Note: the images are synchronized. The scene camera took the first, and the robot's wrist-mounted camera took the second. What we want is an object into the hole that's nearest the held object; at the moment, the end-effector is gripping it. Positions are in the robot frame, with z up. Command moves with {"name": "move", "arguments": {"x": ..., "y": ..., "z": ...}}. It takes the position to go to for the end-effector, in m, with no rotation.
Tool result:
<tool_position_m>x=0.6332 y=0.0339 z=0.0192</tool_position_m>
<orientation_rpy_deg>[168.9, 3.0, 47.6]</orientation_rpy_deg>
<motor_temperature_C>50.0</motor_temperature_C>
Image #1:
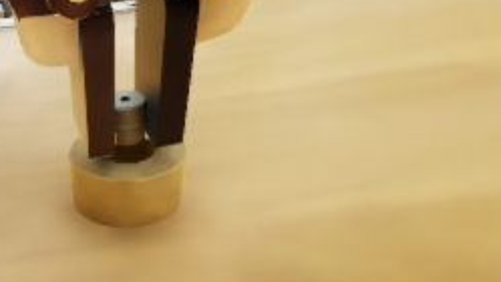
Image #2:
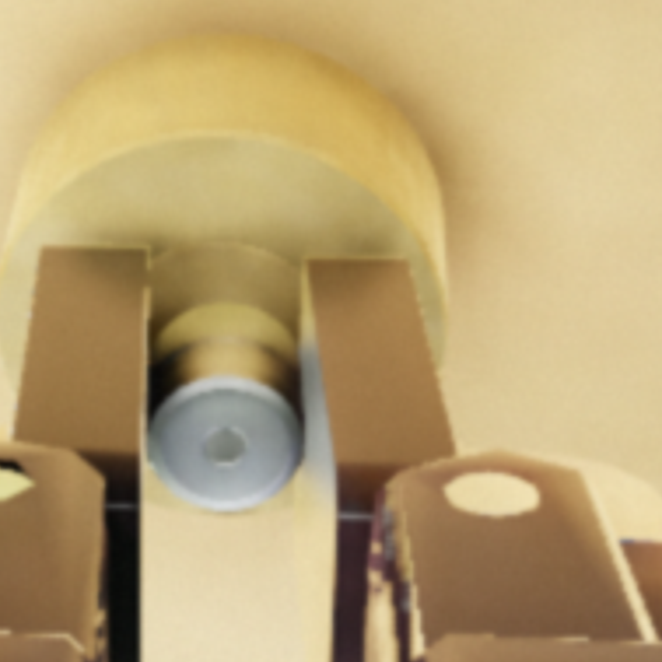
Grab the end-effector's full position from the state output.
x=0.6332 y=0.0339 z=0.0192
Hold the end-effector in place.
{"name": "move", "arguments": {"x": 0.6332, "y": 0.0339, "z": 0.0192}}
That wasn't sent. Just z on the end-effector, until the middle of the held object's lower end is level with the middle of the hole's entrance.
{"name": "move", "arguments": {"x": 0.6332, "y": 0.0339, "z": 0.0150}}
